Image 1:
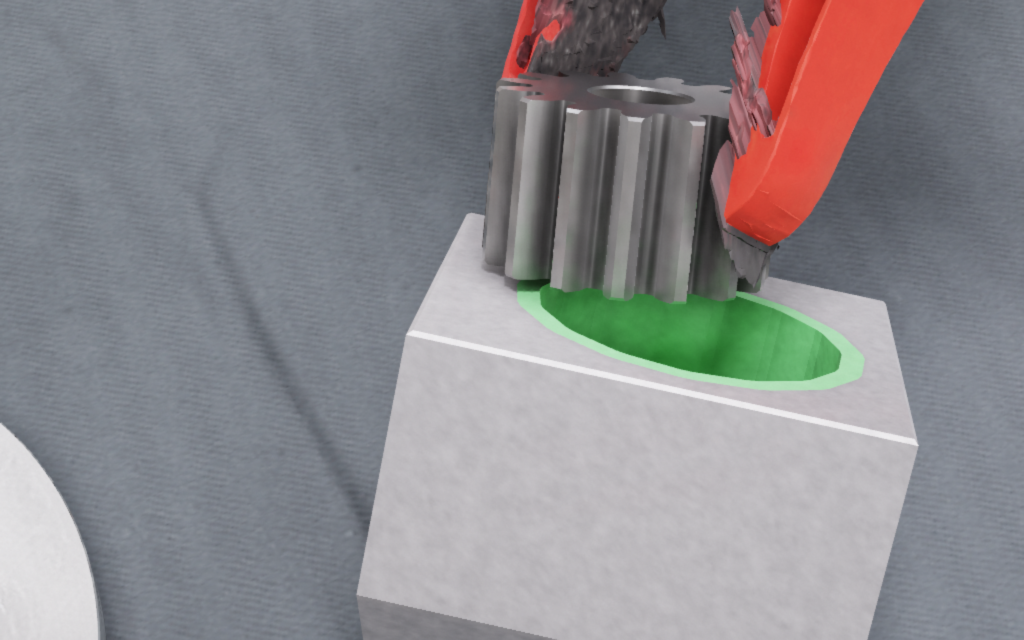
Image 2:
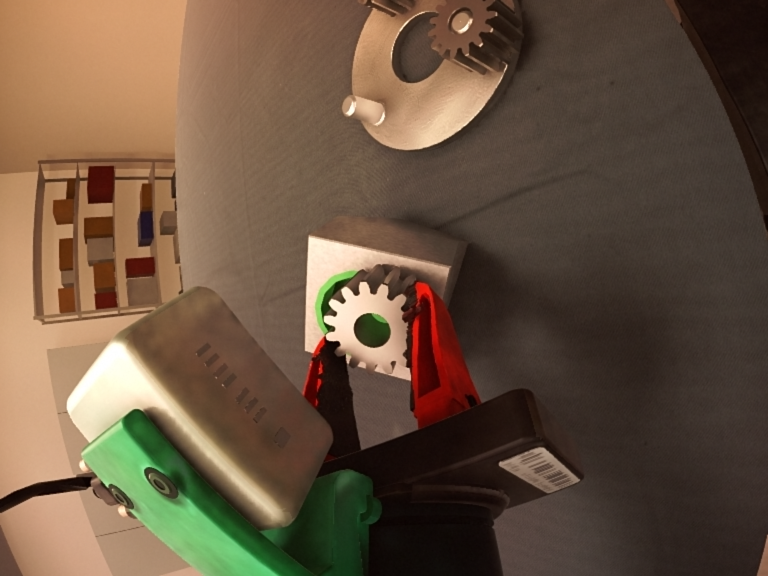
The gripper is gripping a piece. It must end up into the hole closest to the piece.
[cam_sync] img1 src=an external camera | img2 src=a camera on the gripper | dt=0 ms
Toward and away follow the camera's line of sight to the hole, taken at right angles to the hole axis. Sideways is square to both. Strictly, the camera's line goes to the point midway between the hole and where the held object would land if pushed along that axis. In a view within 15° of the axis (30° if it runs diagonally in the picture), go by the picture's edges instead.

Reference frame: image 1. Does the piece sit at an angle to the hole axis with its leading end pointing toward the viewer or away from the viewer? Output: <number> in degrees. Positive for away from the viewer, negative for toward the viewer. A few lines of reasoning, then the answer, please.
If it were straight, the piece would be seen about 75° from end-on
It's seen about 77° from end-on
Its back end leans 77 - 75 = 2° away from the viewer, so its leading end points toward the viewer
Answer: -2

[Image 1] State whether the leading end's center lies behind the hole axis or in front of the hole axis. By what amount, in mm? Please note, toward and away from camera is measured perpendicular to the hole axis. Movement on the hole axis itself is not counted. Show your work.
Image 1: leading end at (623, 267), hole at (690, 324)
Image 2: leading end at (385, 307), hole at (361, 318)
Let g be the gap along the axis, d the offset away from image 1's camera, and s the offset to the right in image 1
s ≈ -11.2 mm
In image 1 it looks 6.1 mm out along the axis: 0.96 g + 0.27 d = 6.1
In image 2 it looks 6.5 mm across the axis (right is positive): 0.93 d + 0.36 s = 6.5
Solving: g = 3.2 mm, d = 11.3 mm
Answer: 11.3 mm behind
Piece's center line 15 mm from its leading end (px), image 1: (633, 167)
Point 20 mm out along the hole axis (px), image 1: (720, 190)
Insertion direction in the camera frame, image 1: [-0.19, 0.94, 0.29]
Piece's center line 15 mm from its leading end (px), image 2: (377, 320)
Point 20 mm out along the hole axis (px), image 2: (347, 339)
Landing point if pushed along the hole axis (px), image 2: (387, 304)
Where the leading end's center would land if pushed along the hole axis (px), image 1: (619, 287)
